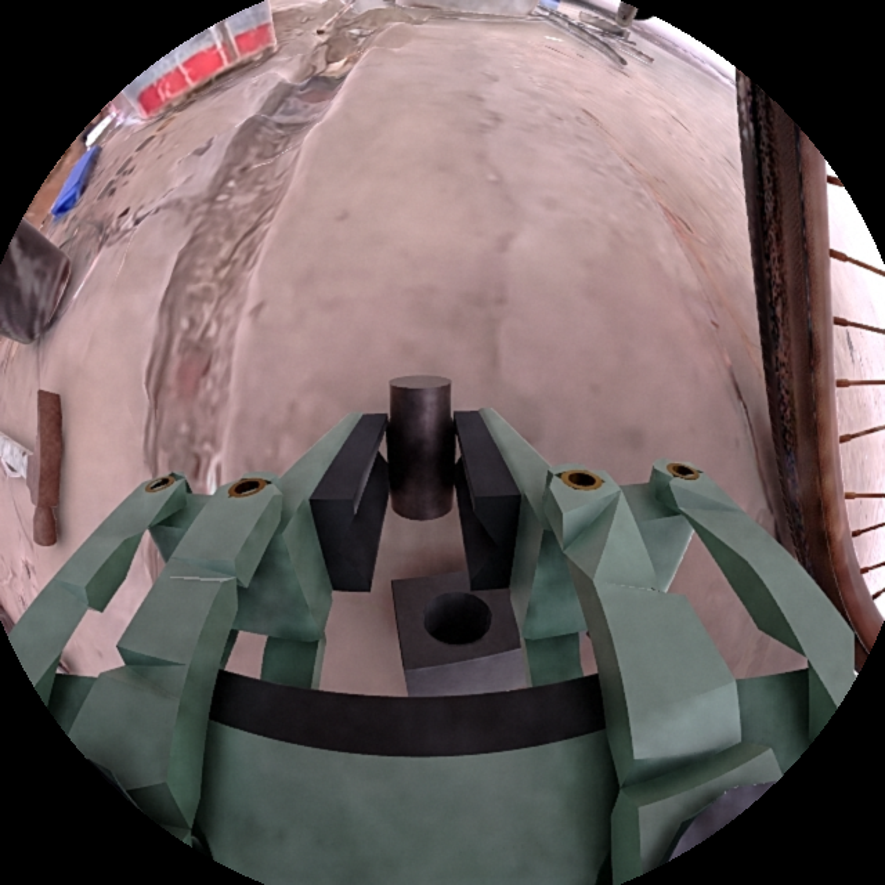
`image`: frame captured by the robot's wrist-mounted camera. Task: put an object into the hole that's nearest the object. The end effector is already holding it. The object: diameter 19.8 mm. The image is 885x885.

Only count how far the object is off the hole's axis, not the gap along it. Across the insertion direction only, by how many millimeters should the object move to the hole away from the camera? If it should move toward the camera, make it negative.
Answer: -17 mm
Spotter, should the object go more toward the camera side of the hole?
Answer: Yes
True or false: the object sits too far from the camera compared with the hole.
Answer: True
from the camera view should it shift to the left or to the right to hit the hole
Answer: to the right
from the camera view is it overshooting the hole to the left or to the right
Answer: to the left
